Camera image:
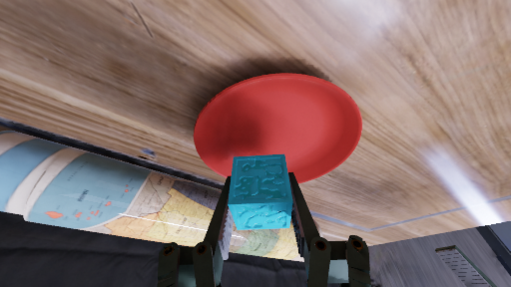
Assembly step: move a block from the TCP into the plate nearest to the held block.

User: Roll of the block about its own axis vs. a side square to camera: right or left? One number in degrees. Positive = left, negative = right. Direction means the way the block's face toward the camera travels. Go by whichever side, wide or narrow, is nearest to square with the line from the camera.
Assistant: 2.3
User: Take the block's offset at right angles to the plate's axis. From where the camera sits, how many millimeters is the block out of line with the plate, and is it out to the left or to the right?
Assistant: 17.4 mm, to the left
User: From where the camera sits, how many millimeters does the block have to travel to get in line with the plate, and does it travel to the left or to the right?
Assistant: 17.4 mm, to the right
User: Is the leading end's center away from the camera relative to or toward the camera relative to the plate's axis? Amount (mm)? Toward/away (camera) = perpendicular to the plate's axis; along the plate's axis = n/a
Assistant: away, 11.9 mm
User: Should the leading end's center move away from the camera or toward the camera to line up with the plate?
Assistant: toward
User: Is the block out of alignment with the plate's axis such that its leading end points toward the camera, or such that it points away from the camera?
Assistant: away
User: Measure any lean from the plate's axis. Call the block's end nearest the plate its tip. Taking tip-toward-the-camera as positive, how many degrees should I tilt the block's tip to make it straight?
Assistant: 5.7 degrees
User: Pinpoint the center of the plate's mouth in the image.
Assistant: (275, 149)
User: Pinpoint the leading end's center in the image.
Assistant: (260, 171)
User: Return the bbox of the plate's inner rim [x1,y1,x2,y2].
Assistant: [195, 77, 360, 186]
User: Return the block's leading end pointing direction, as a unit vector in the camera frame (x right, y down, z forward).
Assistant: [0.00, -0.68, 0.73]
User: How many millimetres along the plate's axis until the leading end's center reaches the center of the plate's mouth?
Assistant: 18.5 mm
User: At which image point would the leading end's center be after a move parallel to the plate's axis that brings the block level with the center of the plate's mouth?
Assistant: (260, 157)
